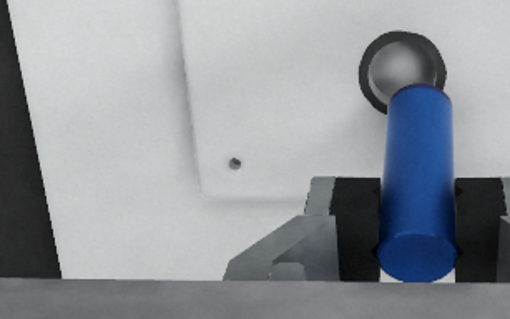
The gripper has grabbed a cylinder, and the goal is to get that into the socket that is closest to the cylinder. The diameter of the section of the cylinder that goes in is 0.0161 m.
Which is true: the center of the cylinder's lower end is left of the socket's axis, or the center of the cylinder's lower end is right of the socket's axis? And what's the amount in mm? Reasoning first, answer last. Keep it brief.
Leading end at (420, 109), socket at (402, 75)
Gap along the axis ≈ 5.0 mm
Pushed straight in, it lands at (420, 103)
Its miss has a component of 18.7 px right
Scale that way ≈ 4.0 px/mm
Offset = 18.7 / 4.0 = 4.7 mm
Final answer: right, 4.7 mm
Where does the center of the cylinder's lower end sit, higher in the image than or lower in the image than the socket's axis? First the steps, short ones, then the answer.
Leading end at (420, 109), socket at (402, 75)
Gap along the axis ≈ 5.0 mm
Pushed straight in, it lands at (420, 103)
Its miss has a component of 27.8 px down in the image
Scale that way ≈ 3.9 px/mm
Offset = 27.8 / 3.9 = 7.1 mm
Final answer: lower
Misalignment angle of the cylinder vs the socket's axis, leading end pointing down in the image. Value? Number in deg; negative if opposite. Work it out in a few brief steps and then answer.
Leading end at (420, 109)
30 mm back along its center line: (418, 190)
If it were straight, that would be at (419, 148)
The difference has a component of 45.3 px down in the image
At about 4.37 px/mm, that's 45.3 / 4.37 = 10.4 mm
Its rear end leans asin(10.4 / 30) = 20° that way, so its leading end points up in the image
Final answer: -20
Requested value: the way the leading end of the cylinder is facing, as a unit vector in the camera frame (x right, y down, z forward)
[0.08, -0.68, 0.73]
